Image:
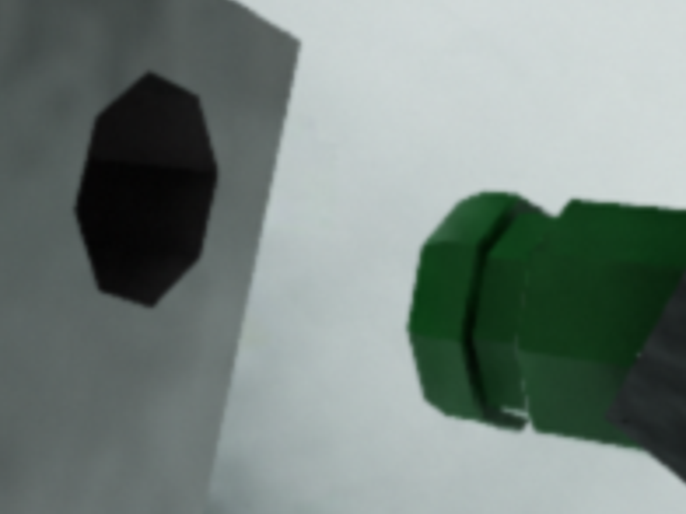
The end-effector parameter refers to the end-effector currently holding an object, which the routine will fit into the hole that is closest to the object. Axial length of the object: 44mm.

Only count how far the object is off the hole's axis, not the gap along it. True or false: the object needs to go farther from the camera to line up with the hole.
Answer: False
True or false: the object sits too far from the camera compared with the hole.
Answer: True
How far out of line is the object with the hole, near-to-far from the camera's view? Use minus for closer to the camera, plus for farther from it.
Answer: +7.4 mm
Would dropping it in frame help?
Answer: No
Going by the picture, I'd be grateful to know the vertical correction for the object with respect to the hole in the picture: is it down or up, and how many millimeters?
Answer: Up, 5.8 mm
